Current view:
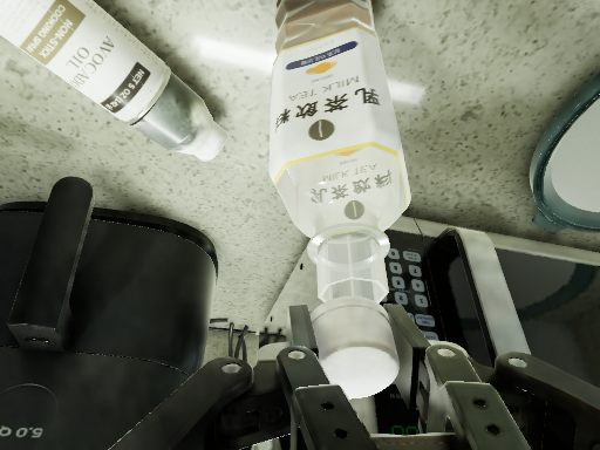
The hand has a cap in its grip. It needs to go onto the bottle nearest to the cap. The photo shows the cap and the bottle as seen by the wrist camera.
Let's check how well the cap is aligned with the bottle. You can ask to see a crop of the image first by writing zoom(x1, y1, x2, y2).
zoom(250, 250, 420, 420)
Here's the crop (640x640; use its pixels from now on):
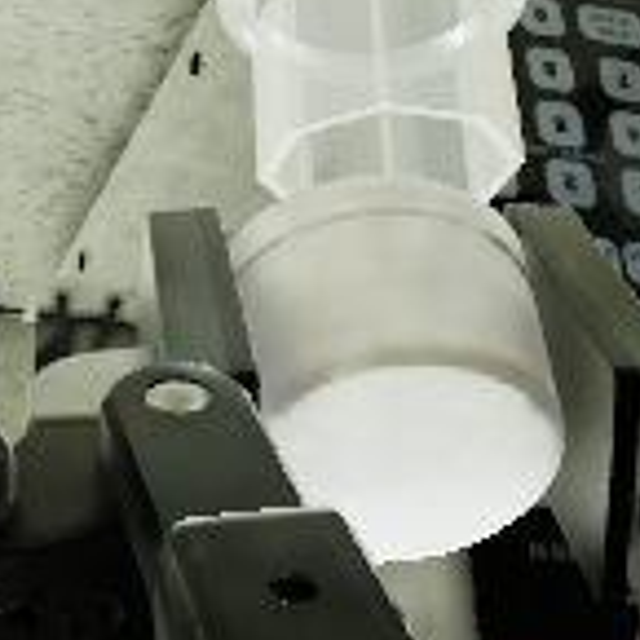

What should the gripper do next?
Swing the cap's back end 4° to the left and 16° away from the viewer, pivoting on its leading end. Shift the cap 3.3 mm to the right and 7.9 mm toward the viewer. Then push it straight on.

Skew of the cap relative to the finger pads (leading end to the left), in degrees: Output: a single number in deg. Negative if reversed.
-1
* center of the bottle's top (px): (389, 170)
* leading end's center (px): (367, 282)
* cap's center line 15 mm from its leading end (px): (388, 406)
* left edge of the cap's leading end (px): (211, 301)
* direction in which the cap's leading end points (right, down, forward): [-0.05, -0.59, 0.80]
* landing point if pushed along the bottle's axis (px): (360, 208)
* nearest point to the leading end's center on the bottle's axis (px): (397, 245)
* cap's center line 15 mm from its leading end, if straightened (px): (379, 428)
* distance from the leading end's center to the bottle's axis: 8.5 mm
